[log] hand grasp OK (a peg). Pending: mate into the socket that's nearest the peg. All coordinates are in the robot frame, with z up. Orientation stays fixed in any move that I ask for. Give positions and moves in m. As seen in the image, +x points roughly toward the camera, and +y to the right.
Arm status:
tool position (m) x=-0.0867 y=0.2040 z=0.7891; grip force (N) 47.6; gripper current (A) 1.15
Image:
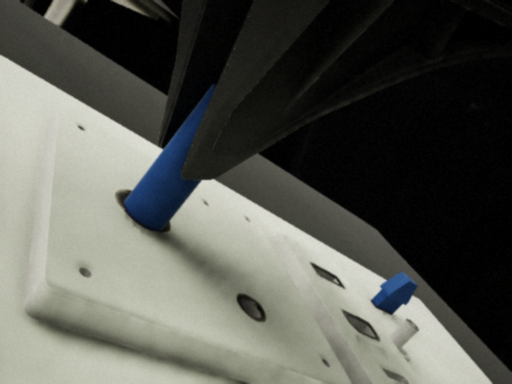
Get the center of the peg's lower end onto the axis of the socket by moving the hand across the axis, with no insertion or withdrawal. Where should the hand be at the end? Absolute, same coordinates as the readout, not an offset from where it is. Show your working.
Now at x=-0.0867 y=0.2040 z=0.7891
Move by x=-0.0068 y=-0.0001 z=0.0000
x: -0.0867 - 0.0068 = -0.0935
y: 0.2040 - 0.0001 = 0.2039
z: 0.7891 + 0.0000 = 0.7891
Answer: x=-0.0935 y=0.2039 z=0.7891

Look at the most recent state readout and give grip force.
47.6 N
